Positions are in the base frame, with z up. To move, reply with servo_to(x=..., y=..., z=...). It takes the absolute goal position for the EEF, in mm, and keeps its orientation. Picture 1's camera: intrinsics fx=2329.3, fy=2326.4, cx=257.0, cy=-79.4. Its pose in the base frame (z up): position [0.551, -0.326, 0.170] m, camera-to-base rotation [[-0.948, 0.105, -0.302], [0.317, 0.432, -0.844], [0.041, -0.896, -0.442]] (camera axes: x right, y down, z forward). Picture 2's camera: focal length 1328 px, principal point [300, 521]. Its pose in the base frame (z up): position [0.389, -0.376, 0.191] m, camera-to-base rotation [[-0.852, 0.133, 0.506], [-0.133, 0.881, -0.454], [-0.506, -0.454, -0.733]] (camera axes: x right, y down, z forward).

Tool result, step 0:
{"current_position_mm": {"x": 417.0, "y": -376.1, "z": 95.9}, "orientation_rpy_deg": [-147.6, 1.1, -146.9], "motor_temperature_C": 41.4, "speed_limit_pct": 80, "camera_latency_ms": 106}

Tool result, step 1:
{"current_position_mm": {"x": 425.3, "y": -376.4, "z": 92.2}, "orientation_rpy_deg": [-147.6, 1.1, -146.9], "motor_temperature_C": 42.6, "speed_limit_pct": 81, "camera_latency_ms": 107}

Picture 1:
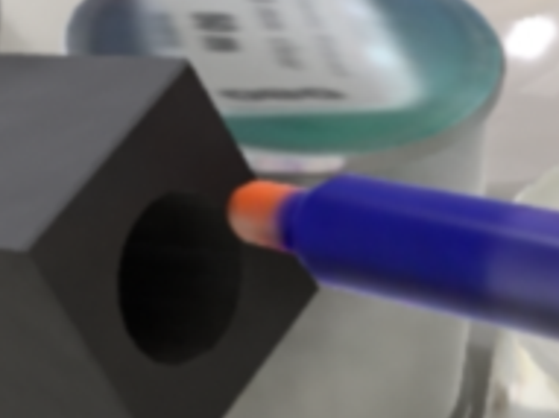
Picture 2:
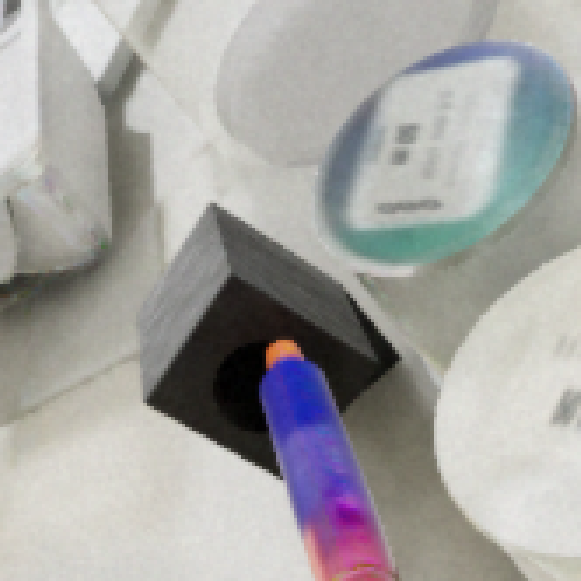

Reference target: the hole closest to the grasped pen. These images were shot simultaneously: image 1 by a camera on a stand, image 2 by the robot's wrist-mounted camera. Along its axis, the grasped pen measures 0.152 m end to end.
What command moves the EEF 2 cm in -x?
servo_to(x=405.3, y=-376.4, z=92.2)
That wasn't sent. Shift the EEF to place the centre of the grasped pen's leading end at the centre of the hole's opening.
servo_to(x=431.6, y=-374.2, z=87.3)
